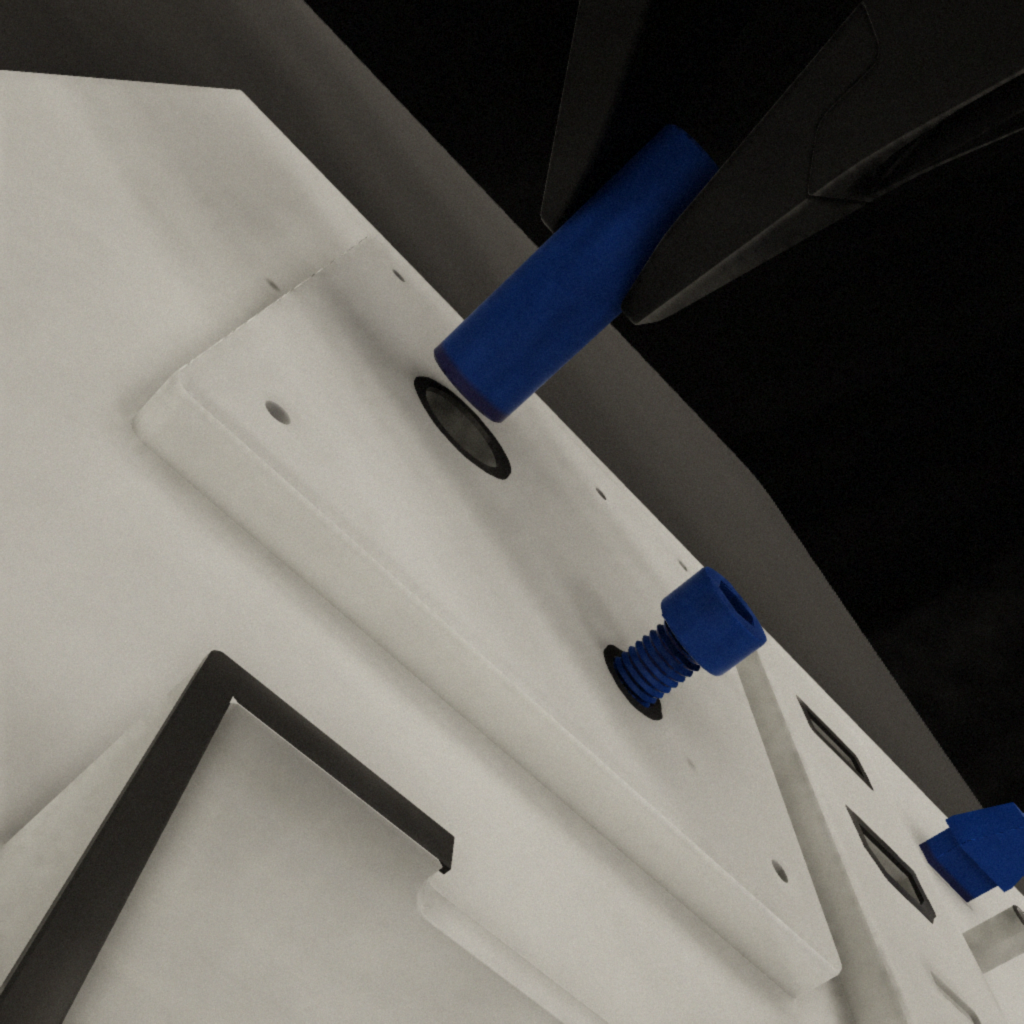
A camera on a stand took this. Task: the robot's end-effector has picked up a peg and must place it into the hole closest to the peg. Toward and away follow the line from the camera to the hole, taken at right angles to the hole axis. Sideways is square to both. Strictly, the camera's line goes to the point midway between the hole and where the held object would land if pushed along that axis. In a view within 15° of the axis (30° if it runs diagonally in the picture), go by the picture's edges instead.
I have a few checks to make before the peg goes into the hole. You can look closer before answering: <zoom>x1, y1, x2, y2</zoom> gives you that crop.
<zoom>350, 100, 780, 530</zoom>
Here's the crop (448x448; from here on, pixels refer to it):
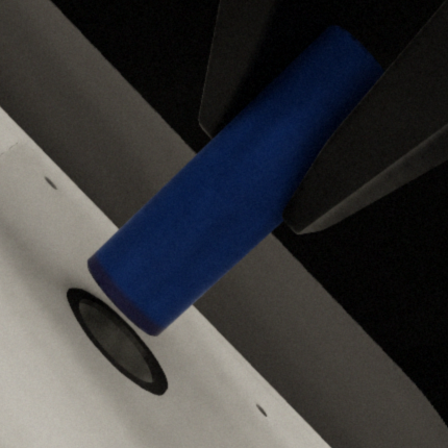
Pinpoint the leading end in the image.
x=121, y=299
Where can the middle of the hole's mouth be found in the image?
x=118, y=340
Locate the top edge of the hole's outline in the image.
x=80, y=299
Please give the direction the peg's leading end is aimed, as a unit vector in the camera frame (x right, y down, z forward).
[-0.73, 0.65, 0.22]
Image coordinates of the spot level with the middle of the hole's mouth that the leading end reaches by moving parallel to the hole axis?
x=102, y=317
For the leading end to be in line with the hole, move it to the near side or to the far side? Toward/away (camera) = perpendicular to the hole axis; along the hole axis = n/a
Near side
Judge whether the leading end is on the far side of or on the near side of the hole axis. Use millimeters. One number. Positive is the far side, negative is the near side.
2
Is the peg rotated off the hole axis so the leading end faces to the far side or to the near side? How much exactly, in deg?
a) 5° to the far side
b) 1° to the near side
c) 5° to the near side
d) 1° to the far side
c
